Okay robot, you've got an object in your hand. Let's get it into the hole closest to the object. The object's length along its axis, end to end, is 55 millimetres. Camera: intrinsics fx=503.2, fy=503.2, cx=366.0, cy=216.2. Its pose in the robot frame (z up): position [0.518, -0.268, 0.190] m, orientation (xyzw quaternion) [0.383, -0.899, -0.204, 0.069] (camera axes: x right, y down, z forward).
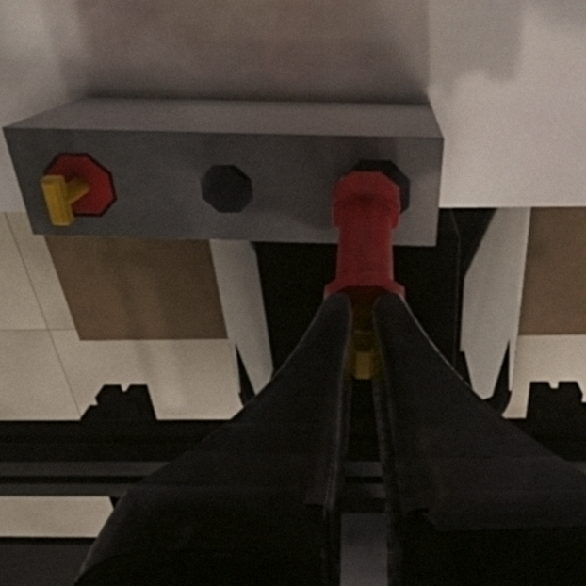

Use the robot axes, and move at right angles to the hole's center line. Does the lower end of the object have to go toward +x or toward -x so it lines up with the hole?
-x
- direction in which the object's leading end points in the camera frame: [0.01, -0.72, 0.69]
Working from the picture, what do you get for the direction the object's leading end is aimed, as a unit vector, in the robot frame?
[0.28, -0.24, -0.93]
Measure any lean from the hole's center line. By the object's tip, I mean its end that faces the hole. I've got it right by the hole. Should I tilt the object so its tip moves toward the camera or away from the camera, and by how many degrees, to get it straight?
Tip away from the camera, 21°
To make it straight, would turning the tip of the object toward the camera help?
No
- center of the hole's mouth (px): (374, 193)
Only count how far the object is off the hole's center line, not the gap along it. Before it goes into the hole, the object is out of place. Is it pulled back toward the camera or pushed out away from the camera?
Pulled back
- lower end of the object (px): (366, 194)
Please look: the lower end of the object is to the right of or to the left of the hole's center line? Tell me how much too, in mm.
left, 2.6 mm
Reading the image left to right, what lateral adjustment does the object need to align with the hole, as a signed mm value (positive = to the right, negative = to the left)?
+2.6 mm
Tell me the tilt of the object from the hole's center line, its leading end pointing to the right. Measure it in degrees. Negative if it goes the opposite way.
-2
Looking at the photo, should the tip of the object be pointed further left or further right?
It should be pointed further right.
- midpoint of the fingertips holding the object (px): (363, 326)
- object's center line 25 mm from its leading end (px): (364, 260)
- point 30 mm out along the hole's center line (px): (373, 237)
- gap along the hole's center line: 6.3 mm
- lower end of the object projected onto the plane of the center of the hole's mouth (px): (366, 186)
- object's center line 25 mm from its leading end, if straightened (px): (362, 231)
